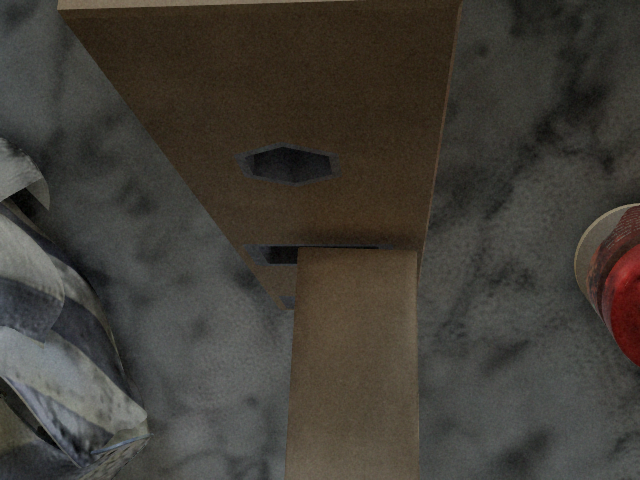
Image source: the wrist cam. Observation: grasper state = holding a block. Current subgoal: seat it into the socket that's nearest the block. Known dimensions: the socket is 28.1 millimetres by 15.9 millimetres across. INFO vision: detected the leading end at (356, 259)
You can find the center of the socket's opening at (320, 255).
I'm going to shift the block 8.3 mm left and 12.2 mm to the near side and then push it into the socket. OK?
No. That move goes the wrong way. Tilt the block's back end 8° to the far side, pivoting on its leading end. Roll it 4° counterclockwise, as seen from its back end. Shift the block 8.3 mm left and 12.2 mm to the far side. Then push it straight in.
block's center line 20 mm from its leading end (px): (354, 346)
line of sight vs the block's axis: 67°
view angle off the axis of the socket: 75°
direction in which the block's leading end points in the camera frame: [0.04, -0.91, 0.42]
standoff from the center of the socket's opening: 4.2 mm
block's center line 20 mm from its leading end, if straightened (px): (354, 349)
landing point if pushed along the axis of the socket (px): (356, 242)
